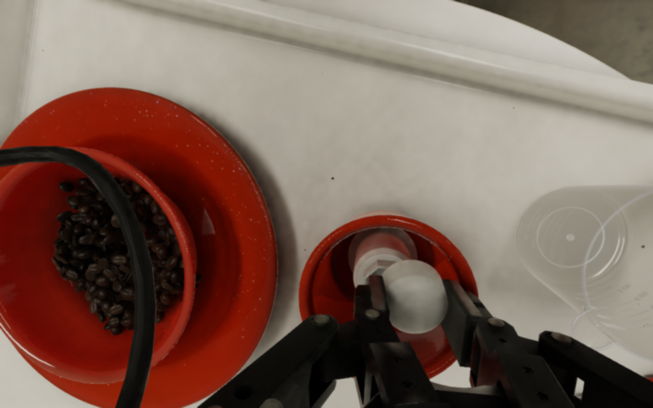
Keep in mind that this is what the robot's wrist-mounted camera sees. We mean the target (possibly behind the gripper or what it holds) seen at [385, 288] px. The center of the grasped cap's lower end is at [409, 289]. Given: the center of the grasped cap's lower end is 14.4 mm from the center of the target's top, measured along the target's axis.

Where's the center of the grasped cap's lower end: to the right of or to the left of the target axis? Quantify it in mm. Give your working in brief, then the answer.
Leading end at [409, 289], target at [385, 288]
Gap along the axis ≈ 14.4 mm
Pushed straight on, it lands at [406, 280]
Its miss has a component of 22.3 px to the right
Scale that way ≈ 1.87 px/mm
Offset = 22.3 / 1.87 = 11.9 mm
So: 11.9 mm right

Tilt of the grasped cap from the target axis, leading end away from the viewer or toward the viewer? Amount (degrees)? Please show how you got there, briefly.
Leading end at [409, 289]
10 mm back along its center line: [413, 300]
If it were straight, that would be at [412, 297]
The difference has a component of 3.3 px away from the viewer
At about 2.09 px/mm, that's 3.3 / 2.09 = 1.6 mm
Its tail end leans asin(1.6 / 10) = 9° that way, so its leading end points toward the viewer
So: 9 degrees toward

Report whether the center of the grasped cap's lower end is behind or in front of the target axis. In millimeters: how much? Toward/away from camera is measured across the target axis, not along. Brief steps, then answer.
Leading end at [409, 289], target at [385, 288]
Gap along the axis ≈ 14.4 mm
Pushed straight on, it lands at [406, 280]
Its miss has a component of 5.1 px toward the viewer
Scale that way ≈ 1.8 px/mm
Offset = 5.1 / 1.8 = 2.8 mm
So: 2.8 mm in front
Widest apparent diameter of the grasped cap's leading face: 66 px
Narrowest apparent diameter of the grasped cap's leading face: 58 px
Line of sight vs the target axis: 20 degrees
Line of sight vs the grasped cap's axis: 30 degrees
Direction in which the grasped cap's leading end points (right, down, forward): [0.09, -0.25, 0.96]
